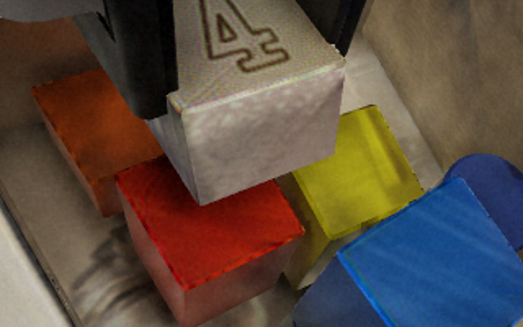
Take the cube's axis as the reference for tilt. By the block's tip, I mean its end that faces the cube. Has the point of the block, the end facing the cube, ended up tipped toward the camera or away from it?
Toward the camera
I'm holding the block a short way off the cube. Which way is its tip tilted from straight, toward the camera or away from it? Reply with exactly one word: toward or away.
toward
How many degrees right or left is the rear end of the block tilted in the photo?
8° left.
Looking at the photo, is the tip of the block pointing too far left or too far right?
It's pointing too far right.
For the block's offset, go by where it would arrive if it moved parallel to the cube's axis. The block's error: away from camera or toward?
Away from the camera.
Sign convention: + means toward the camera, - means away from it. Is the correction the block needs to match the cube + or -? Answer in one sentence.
The correction is +.
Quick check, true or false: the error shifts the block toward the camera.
False
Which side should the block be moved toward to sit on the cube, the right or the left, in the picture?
left
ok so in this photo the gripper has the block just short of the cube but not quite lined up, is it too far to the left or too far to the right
too far to the right
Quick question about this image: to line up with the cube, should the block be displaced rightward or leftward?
It should be displaced leftward.
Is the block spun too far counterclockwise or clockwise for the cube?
Clockwise
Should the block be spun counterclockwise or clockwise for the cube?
Counterclockwise
